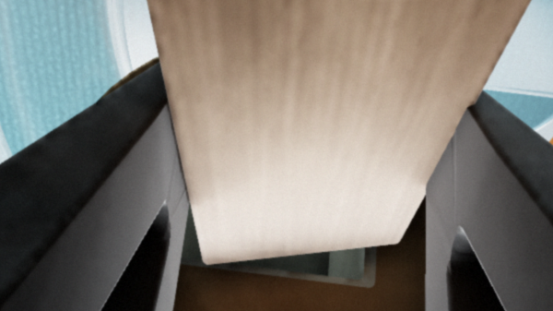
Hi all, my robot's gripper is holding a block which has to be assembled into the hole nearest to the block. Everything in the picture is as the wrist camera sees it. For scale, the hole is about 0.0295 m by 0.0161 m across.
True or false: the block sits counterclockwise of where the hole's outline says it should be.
True.
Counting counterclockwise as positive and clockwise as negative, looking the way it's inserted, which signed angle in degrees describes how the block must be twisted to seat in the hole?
-12°
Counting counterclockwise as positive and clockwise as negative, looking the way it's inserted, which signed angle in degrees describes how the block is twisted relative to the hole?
12°
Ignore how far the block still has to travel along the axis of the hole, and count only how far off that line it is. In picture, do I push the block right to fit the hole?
No
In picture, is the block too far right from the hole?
Yes
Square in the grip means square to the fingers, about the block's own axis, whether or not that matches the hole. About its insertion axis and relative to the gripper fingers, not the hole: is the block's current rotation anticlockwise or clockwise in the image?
anticlockwise
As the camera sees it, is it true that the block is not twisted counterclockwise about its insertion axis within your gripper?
No
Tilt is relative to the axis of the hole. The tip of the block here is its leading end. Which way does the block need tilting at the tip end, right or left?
Left
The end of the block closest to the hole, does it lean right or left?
It leans right.
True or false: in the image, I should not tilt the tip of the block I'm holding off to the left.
False
